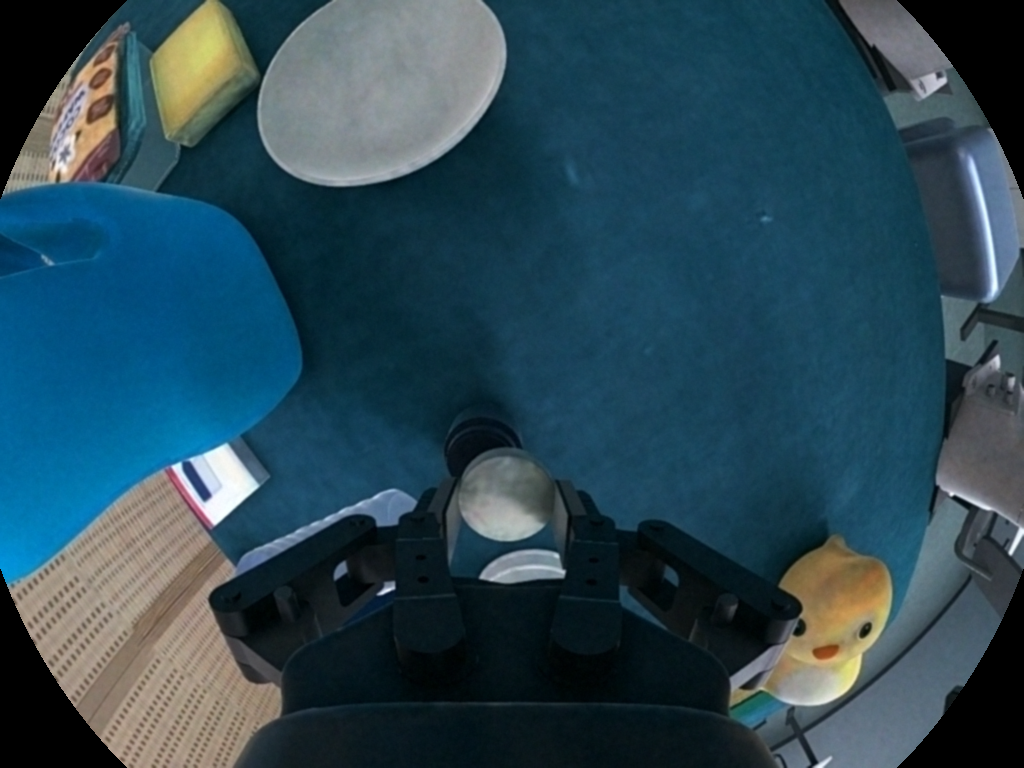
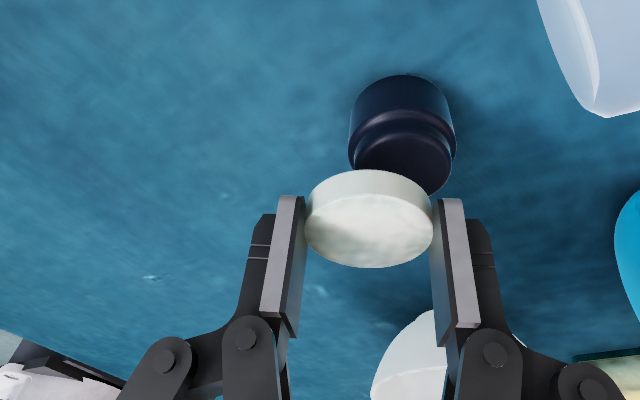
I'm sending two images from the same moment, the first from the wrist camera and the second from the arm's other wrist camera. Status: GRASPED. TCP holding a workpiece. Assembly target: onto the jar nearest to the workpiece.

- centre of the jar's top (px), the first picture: [481, 464]
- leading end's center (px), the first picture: [506, 490]
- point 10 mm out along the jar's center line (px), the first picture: [480, 474]
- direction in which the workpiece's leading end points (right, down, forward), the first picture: [-0.01, -0.18, 0.98]
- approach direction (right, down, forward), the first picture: [-0.01, -0.26, 0.97]
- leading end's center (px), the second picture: [367, 210]
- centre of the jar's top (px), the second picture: [402, 172]
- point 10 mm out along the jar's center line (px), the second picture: [403, 192]
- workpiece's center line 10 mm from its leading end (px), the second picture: [367, 236]
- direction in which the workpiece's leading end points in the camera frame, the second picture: [0.08, -0.78, 0.62]
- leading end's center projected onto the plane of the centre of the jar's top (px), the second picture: [368, 168]
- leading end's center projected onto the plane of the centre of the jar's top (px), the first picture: [507, 468]

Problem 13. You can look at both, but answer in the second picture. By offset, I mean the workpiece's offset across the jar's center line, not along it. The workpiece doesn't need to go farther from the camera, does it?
Yes, it does.

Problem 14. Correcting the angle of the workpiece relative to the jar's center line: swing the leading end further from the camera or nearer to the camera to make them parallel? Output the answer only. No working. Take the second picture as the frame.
further

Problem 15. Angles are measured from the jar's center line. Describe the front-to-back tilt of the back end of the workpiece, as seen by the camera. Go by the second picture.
Leaning away from the camera

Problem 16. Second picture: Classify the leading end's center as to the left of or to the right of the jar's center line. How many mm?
left, 11.9 mm

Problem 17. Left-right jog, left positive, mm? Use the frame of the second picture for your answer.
-11.9 mm

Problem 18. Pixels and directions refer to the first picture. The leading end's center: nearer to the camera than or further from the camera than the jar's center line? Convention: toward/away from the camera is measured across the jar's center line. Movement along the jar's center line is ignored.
further
